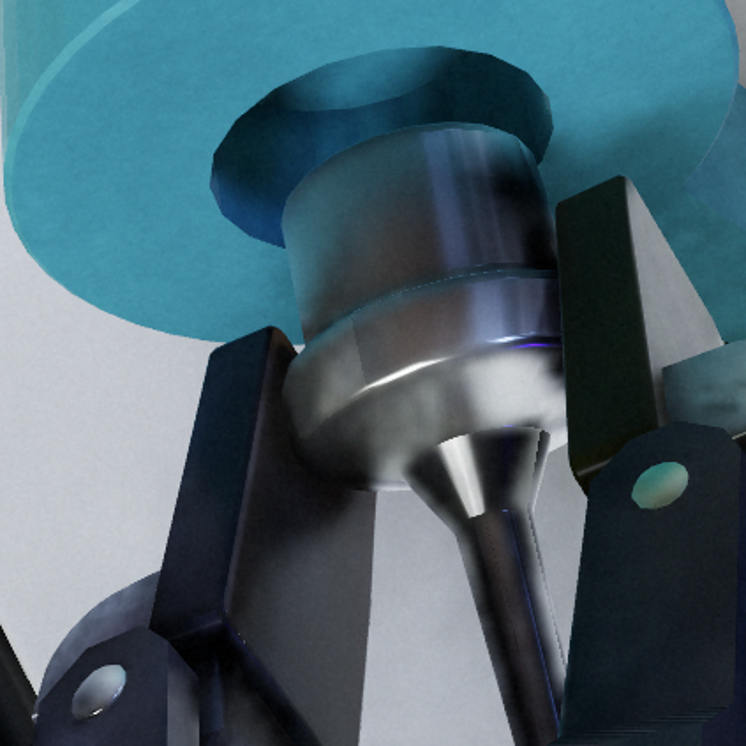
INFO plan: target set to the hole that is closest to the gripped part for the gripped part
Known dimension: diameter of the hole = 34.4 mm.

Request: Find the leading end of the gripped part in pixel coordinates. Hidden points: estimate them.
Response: (407, 186)
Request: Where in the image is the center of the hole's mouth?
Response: (384, 157)
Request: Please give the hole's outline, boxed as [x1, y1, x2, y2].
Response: [211, 47, 552, 252]
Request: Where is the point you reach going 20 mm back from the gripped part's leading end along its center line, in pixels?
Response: (456, 378)
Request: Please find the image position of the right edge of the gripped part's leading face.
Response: (533, 153)
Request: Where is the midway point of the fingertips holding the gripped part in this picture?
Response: (467, 343)
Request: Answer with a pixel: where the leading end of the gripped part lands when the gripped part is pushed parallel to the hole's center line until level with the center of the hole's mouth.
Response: (402, 167)
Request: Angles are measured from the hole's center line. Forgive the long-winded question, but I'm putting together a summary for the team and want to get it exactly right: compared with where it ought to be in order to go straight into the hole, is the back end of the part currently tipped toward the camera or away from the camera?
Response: Away
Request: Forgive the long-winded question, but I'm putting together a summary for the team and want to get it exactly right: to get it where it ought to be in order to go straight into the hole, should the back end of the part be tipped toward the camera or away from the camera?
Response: Toward
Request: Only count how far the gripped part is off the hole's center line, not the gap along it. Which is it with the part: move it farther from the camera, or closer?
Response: Move it closer to the camera, 3 mm.
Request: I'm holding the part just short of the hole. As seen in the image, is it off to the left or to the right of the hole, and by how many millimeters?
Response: To the right, 2 mm
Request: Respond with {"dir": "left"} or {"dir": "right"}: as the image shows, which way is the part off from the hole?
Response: {"dir": "right"}
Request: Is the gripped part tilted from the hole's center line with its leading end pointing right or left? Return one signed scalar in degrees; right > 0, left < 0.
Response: -1
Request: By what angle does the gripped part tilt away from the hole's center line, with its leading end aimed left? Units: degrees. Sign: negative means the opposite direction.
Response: 1
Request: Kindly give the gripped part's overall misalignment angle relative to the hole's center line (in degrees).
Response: 6
